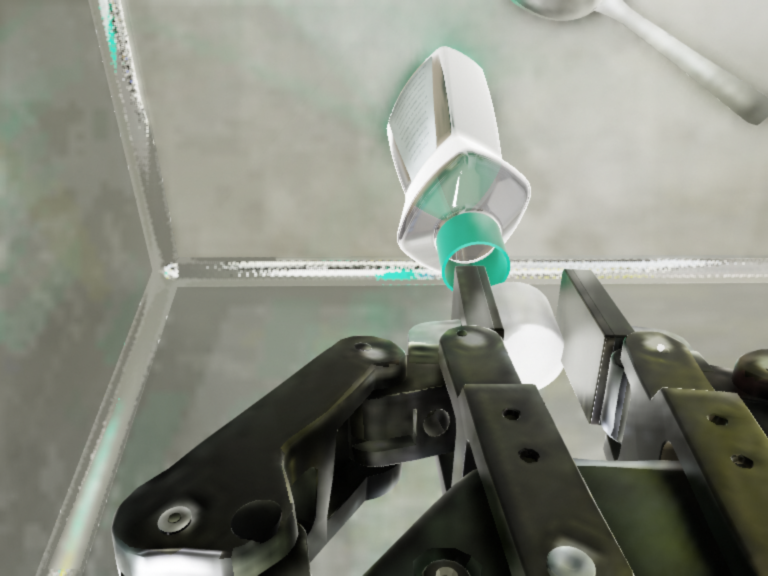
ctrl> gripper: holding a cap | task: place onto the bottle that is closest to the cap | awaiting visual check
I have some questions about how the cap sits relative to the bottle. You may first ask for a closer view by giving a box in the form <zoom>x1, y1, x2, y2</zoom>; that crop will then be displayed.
<zoom>410, 220, 600, 410</zoom>
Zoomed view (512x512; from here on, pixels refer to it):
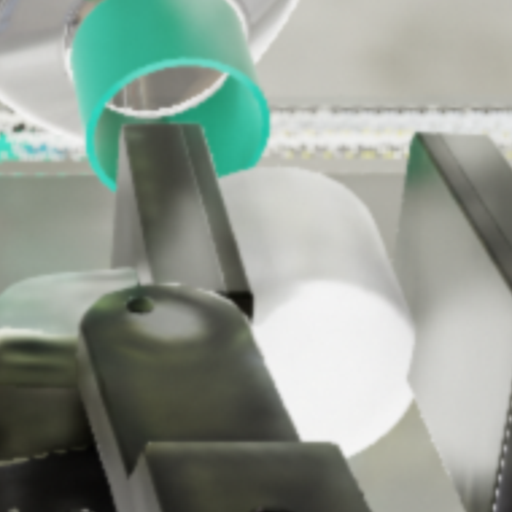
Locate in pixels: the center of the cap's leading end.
(261,264)
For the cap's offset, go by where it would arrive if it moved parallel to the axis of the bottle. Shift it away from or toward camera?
Toward
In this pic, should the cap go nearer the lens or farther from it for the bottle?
Nearer
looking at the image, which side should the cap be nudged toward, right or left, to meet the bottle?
left
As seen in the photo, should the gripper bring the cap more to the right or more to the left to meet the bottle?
It should bring it more to the left.
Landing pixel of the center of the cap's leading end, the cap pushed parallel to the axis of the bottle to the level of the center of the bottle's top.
(224,135)
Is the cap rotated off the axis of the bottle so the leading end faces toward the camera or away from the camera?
away
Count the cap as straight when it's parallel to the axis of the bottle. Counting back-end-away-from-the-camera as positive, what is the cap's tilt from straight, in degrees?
-5 degrees
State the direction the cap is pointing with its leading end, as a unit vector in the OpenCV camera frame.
[-0.03, -0.55, 0.83]
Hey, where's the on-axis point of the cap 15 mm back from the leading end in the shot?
(291,359)
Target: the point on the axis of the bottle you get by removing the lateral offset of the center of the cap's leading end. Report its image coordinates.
(210,263)
